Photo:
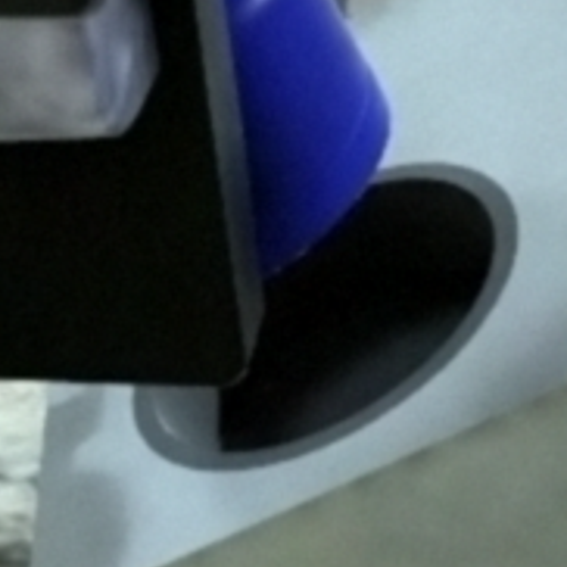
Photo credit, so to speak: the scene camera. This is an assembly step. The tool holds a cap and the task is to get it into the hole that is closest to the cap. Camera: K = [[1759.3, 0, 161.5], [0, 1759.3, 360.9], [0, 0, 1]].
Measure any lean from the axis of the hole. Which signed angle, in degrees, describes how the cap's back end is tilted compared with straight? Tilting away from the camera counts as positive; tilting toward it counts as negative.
-3°

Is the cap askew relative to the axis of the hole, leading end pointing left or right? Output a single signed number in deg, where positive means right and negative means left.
-3

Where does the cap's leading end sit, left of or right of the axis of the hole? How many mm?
Left, 1.8 mm

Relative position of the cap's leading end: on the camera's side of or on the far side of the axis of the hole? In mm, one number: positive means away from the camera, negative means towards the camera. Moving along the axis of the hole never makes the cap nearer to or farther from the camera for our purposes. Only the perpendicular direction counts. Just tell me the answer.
-1.0

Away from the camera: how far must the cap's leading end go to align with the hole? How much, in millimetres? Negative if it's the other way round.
+1.0
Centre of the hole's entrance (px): (316, 308)
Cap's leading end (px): (210, 191)
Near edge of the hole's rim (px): (379, 399)
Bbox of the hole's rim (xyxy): [152, 178, 493, 452]
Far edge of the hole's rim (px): (264, 233)
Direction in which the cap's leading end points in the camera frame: [0.46, 0.70, 0.55]

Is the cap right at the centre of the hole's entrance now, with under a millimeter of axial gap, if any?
No
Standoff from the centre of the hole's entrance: 14.9 mm
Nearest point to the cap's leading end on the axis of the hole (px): (226, 173)
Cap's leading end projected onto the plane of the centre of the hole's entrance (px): (301, 325)
